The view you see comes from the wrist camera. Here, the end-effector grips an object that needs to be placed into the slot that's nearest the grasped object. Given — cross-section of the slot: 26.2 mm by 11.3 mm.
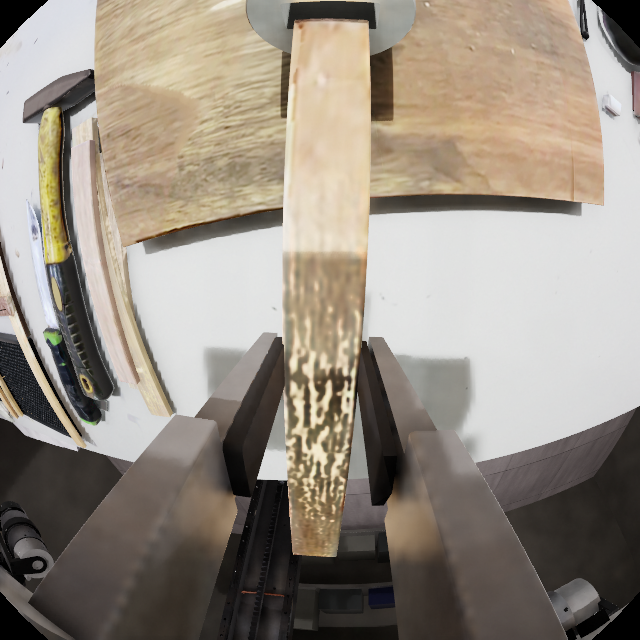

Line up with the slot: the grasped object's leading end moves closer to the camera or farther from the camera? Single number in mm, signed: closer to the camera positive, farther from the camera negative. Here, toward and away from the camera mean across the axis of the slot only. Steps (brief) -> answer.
Leading end at [331, 23], slot at [330, 14]
Gap along the axis ≈ 0.4 mm
Pushed straight in, it lands at [331, 22]
Its miss has a component of 8.2 px farther from the camera
Scale that way ≈ 2.28 px/mm
Offset = 8.2 / 2.28 = 3.6 mm
Final answer: 3.6
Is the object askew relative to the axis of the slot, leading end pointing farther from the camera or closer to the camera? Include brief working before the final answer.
Leading end at [331, 23]
50 mm back along its center line: [327, 175]
If it were straight, that would be at [327, 169]
The difference has a component of 6.7 px farther from the camera
At about 1.33 px/mm, that's 6.7 / 1.33 = 5.0 mm
Its back end leans asin(5.0 / 50) = 6° that way, so its leading end points closer to the camera
Final answer: closer
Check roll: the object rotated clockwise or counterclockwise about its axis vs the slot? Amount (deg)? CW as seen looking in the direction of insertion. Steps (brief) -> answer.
Across its leading end, its midline runs from [295, 24] to [367, 25]
Matched to the slot, that would run from [295, 24] to [367, 24]
So it's rolled about 1° clockwise
Final answer: clockwise, 1°
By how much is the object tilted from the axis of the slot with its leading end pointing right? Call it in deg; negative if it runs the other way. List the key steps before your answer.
Leading end at [331, 23]
50 mm back along its center line: [327, 175]
If it were straight, that would be at [327, 169]
The difference has a component of 0.7 px right
At about 4.27 px/mm, that's 0.7 / 4.27 = 0.2 mm
Its back end leans asin(0.2 / 50) = 0° that way
Final answer: 0
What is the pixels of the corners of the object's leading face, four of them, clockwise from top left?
[294, 19], [368, 19], [366, 30], [296, 29]
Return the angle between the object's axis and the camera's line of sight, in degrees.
47°
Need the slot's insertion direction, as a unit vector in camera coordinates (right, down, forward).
[0.03, -0.98, -0.18]
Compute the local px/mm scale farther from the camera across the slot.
2.3
